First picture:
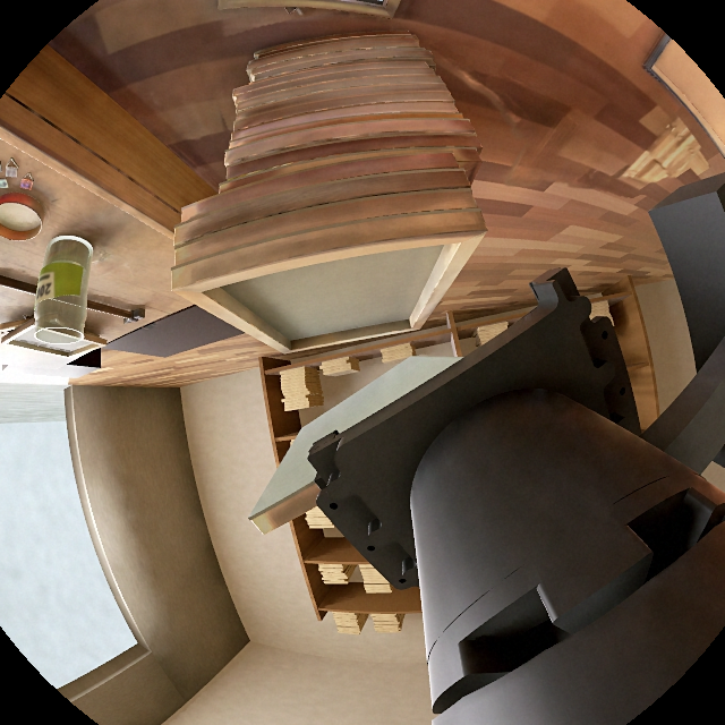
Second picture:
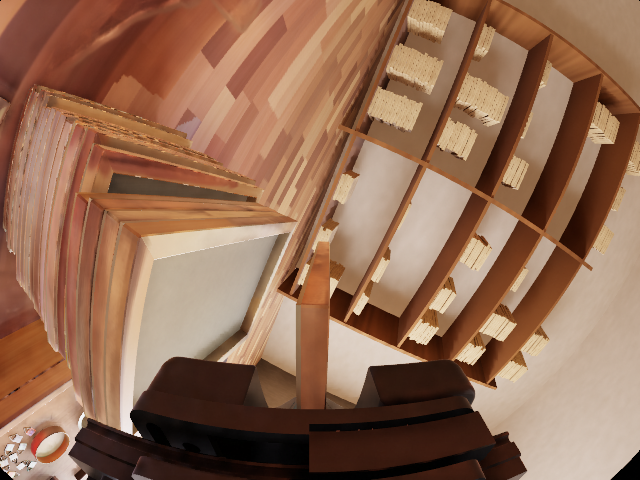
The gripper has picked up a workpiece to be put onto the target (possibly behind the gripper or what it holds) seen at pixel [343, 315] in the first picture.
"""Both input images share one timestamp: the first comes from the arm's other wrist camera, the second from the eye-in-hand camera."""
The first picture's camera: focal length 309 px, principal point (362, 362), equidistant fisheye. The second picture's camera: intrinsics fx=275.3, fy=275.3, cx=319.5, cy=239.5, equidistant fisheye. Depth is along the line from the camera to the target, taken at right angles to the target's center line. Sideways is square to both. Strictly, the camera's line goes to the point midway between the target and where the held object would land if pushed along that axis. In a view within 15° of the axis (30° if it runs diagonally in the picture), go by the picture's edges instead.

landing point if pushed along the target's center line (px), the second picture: (237, 307)
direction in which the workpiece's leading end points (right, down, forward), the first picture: [-0.55, -0.83, -0.05]

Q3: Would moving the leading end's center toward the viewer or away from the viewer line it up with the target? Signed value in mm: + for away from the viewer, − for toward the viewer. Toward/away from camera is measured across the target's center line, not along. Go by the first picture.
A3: -26.8

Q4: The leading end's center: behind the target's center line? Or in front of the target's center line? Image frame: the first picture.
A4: behind

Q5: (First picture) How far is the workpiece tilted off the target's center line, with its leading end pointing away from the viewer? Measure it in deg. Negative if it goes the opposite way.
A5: -9

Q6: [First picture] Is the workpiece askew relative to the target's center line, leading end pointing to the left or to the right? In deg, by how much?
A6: 23° left

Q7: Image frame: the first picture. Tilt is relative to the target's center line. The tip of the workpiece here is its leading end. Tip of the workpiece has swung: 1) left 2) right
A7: 1

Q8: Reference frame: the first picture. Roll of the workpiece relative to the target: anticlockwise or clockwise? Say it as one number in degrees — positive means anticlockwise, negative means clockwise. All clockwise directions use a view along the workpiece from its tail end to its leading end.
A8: -1
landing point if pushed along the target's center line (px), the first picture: (344, 323)
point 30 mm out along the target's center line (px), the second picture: (253, 334)
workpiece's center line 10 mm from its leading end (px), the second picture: (322, 348)
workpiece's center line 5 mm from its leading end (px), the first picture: (363, 413)
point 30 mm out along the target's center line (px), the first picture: (350, 352)
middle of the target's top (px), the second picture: (222, 316)
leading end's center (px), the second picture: (310, 348)
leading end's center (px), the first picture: (359, 408)
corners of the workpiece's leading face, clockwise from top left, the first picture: (301, 427), (410, 356), (496, 357), (247, 518)

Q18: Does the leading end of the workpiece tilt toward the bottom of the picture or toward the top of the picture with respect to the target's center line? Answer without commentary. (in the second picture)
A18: down

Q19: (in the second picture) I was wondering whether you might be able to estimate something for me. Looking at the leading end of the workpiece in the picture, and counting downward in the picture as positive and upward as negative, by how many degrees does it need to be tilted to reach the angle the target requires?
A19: -25°

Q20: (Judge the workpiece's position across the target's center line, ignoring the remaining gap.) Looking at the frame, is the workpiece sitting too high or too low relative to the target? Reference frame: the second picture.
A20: Too high

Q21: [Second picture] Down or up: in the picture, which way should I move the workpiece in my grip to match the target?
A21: down
